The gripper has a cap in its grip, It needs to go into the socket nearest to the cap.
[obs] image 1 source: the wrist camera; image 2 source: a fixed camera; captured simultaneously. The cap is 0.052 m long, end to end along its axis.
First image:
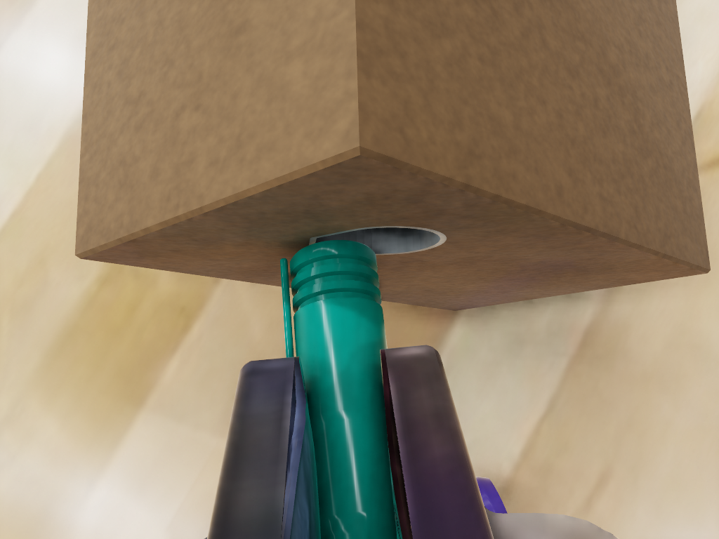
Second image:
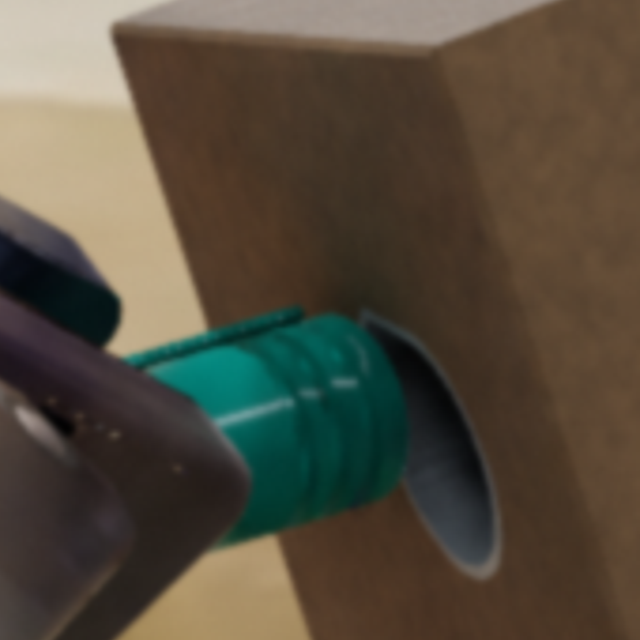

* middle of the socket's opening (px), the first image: [377, 241]
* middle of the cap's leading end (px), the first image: [327, 258]
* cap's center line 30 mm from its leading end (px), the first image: [350, 479]
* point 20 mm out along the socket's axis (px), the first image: [382, 390]
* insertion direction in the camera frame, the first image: [-0.03, -0.98, 0.20]
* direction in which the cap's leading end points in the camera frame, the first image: [-0.11, -0.91, 0.41]
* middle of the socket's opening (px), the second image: [427, 439]
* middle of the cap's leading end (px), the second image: [351, 396]
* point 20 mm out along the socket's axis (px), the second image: [138, 554]
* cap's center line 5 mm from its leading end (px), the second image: [285, 418]
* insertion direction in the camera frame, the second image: [0.90, -0.36, 0.26]
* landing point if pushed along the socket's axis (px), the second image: [373, 388]
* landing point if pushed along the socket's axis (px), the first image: [327, 247]

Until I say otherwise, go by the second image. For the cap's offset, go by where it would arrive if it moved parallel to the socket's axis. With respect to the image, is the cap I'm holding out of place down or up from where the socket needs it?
up

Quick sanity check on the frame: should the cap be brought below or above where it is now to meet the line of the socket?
Below

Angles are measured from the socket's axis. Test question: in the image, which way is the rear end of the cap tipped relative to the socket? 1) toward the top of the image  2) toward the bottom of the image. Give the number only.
1

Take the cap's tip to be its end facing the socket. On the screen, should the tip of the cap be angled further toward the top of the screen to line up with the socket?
Yes

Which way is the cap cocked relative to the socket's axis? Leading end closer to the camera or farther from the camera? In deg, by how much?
farther, 13.3 degrees

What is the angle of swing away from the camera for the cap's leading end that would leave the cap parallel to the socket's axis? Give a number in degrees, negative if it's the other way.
-13.3

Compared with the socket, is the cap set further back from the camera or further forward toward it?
Further back

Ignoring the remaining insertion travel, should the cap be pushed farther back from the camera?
No.

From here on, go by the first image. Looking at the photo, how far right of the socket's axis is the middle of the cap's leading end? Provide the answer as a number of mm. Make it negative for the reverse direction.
-7

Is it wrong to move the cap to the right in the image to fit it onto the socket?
No
